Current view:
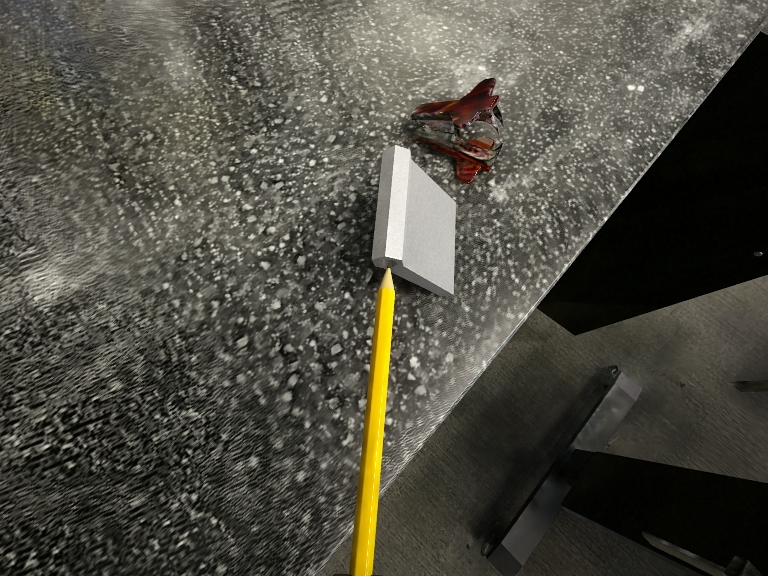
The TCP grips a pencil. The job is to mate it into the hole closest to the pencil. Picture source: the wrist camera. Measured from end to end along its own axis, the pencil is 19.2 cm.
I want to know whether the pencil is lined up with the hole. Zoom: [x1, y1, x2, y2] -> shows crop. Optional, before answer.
[340, 240, 440, 340]
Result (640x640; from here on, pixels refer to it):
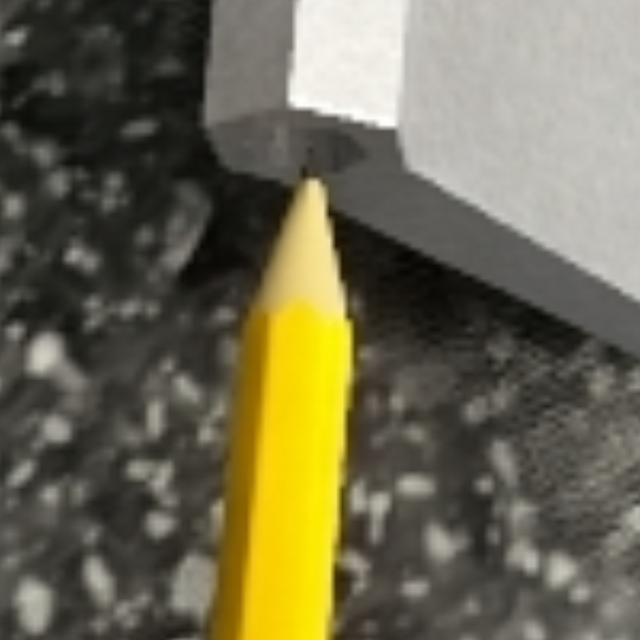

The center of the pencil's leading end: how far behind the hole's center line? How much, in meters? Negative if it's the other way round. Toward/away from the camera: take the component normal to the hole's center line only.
-0.0017

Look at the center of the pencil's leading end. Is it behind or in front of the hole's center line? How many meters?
in front, 0.0017 m

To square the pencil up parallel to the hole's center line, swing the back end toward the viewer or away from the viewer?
away
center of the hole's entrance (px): (307, 149)
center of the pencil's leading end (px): (313, 146)
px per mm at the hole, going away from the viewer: 5.4

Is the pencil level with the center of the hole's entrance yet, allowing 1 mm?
yes
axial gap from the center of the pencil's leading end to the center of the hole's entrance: 0.0005 m
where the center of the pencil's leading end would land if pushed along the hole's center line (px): (314, 140)
